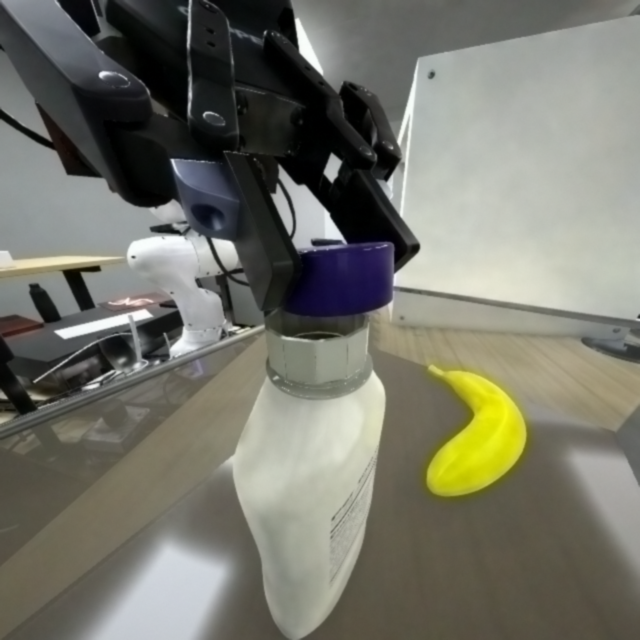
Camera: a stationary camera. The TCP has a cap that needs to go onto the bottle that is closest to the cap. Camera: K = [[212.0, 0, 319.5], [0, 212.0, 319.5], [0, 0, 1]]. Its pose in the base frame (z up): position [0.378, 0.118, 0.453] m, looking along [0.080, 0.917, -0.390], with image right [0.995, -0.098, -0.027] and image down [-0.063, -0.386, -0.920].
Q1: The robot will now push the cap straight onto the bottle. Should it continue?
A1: Not yet. Swing the cap's top 3° right and 2° closer to the camera, pivoting on its leading end. Move the cap 5.5 mm left and 5.3 mm closer to the camera. Then push it straight on.

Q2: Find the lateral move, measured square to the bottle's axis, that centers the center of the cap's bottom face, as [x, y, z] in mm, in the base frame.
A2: [-6.1, -4.6, 0.0]

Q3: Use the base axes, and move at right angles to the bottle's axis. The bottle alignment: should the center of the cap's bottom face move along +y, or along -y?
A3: -y

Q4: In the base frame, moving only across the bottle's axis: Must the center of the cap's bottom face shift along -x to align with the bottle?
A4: yes

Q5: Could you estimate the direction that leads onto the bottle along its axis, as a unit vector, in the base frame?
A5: [0.00, 0.00, -1.00]

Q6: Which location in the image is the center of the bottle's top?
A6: (317, 316)

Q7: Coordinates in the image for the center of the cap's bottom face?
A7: (332, 298)

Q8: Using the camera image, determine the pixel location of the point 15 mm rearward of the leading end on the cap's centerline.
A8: (329, 255)

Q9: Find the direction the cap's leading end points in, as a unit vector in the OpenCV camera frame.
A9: [0.08, 0.93, 0.35]

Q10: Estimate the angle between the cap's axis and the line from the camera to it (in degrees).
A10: 75°

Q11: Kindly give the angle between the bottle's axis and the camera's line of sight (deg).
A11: 68°

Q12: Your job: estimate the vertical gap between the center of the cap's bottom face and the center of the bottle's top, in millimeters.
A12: 4.9 mm

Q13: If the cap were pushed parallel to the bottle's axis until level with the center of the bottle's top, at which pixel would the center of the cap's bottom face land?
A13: (332, 311)

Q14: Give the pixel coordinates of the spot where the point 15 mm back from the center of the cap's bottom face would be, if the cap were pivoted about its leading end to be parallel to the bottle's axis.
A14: (332, 255)
